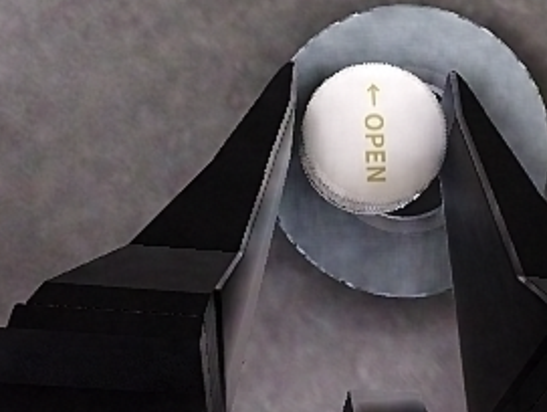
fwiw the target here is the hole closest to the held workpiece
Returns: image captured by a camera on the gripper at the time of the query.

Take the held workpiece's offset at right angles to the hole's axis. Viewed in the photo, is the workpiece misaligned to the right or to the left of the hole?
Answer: Left
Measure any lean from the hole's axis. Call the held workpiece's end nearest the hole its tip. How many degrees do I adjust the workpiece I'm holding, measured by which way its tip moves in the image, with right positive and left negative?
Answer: 5.3°
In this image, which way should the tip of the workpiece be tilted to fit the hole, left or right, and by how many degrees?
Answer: Right, 5.3 degrees
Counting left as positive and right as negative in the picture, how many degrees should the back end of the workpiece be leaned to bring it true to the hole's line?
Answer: 5.3°
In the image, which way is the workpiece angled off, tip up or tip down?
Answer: Tip down
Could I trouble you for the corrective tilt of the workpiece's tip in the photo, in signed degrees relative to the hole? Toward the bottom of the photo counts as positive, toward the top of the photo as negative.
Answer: -9.6°
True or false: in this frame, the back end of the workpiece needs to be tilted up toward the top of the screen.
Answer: False
